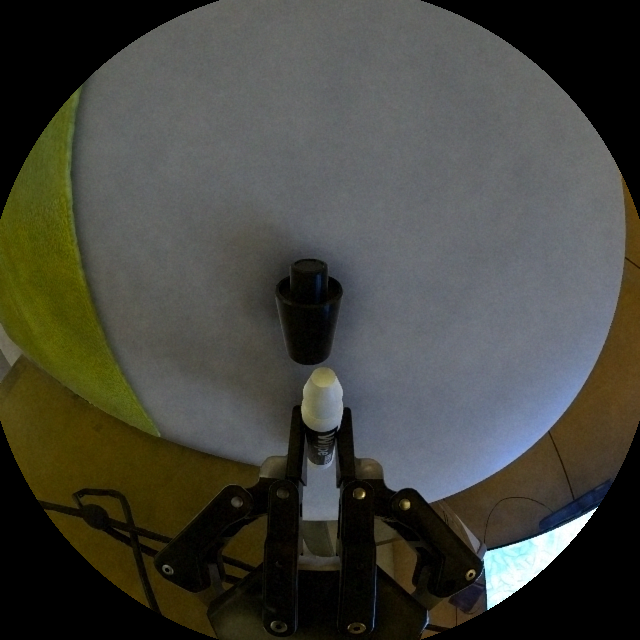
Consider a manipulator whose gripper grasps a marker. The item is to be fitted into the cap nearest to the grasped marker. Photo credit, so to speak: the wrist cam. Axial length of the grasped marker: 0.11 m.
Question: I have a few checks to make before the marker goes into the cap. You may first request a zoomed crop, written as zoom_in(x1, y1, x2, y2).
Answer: zoom_in(260, 310, 410, 460)
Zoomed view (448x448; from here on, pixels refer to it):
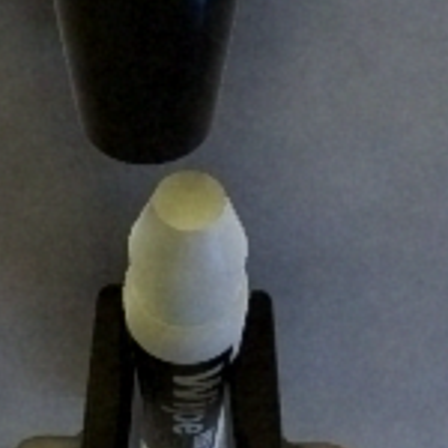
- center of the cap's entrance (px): (146, 114)
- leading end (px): (189, 199)
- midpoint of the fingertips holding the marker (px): (184, 313)
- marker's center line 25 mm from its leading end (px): (185, 298)
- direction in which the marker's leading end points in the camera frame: [0.01, -0.75, -0.67]
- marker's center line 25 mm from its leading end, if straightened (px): (182, 309)
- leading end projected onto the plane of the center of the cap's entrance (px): (191, 169)
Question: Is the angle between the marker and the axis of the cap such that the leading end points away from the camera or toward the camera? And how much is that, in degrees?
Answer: toward, 4°
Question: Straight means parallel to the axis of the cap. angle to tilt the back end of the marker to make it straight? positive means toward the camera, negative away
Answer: +4°
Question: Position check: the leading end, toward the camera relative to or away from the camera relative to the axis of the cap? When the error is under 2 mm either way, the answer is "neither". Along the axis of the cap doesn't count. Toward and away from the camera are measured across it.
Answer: toward
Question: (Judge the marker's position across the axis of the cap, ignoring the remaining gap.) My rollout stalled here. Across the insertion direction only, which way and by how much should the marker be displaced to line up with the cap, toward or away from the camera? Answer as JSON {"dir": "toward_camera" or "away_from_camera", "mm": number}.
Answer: {"dir": "away_from_camera", "mm": 8.1}
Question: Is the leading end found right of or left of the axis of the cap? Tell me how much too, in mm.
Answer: right, 5.1 mm
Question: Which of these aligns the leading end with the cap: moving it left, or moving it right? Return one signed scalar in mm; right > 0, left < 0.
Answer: -5.1
